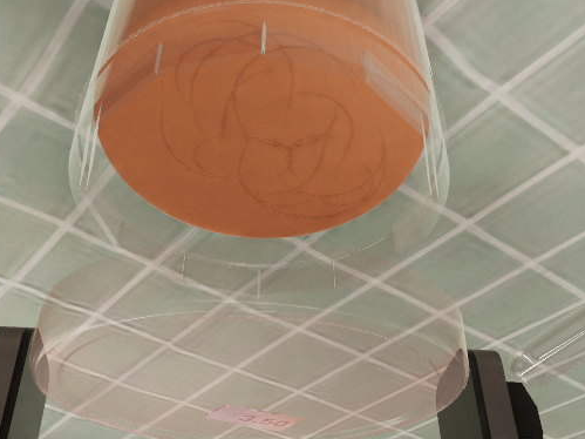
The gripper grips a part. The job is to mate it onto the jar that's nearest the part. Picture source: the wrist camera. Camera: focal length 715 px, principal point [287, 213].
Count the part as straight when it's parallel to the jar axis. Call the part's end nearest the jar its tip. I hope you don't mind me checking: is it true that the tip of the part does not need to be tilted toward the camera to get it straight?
Yes
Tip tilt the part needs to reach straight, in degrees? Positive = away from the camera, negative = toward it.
+8°
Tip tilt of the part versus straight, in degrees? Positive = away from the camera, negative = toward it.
-8°
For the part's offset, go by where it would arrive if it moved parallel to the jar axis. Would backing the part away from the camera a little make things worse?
Yes
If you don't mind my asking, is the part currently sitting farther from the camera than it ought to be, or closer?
farther
